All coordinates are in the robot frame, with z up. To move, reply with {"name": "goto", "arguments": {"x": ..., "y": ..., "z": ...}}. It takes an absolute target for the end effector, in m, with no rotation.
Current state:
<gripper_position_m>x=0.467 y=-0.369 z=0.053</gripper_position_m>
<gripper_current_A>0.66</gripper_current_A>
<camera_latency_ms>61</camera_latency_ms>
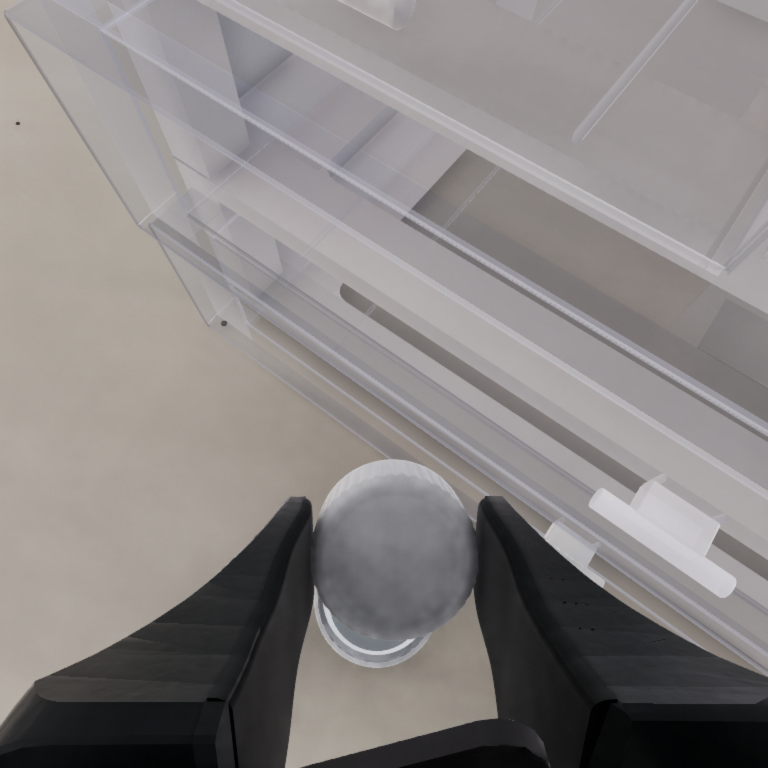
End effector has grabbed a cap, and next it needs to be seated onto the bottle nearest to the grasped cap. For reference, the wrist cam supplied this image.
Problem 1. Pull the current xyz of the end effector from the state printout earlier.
x=0.467 y=-0.369 z=0.053

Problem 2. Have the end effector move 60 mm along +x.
{"name": "goto", "arguments": {"x": 0.527, "y": -0.369, "z": 0.053}}
